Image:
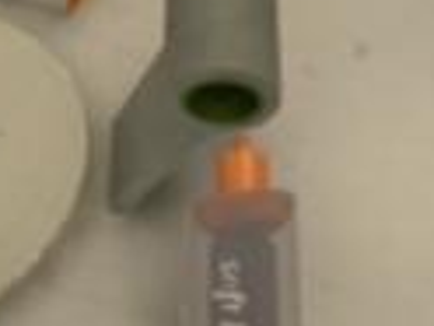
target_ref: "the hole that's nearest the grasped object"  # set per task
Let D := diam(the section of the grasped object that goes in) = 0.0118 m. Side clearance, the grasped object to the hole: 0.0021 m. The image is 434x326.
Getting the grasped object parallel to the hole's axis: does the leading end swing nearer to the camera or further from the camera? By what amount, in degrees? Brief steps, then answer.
If it were straight, the grasped object would be seen about 60° from end-on
It's seen about 62° from end-on
Its tail end leans 62 - 60 = 2° further from the camera, so its leading end points nearer to the camera
Answer: 2 degrees further
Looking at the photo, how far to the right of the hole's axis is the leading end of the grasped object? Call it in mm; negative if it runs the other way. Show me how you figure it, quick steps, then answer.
Leading end at (241, 133), hole at (222, 102)
Gap along the axis ≈ 4.6 mm
Pushed straight in, it lands at (241, 116)
Its miss has a component of 18.3 px to the right
Scale that way ≈ 4.42 px/mm
Offset = 18.3 / 4.42 = 4.1 mm
Answer: +4.1
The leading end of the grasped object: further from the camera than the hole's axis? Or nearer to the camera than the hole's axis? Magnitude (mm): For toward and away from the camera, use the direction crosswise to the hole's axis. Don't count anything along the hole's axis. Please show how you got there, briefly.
Leading end at (241, 133), hole at (222, 102)
Gap along the axis ≈ 4.6 mm
Pushed straight in, it lands at (241, 116)
Its miss has a component of 13.6 px further from the camera
Scale that way ≈ 2.35 px/mm
Offset = 13.6 / 2.35 = 5.8 mm
Answer: 5.8 mm further
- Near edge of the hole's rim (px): (221, 82)
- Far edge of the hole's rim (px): (223, 121)
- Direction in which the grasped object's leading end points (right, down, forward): [-0.04, -0.94, 0.35]
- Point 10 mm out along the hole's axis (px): (223, 142)
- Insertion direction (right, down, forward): [-0.04, -0.92, 0.38]
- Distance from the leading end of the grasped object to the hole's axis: 7.1 mm
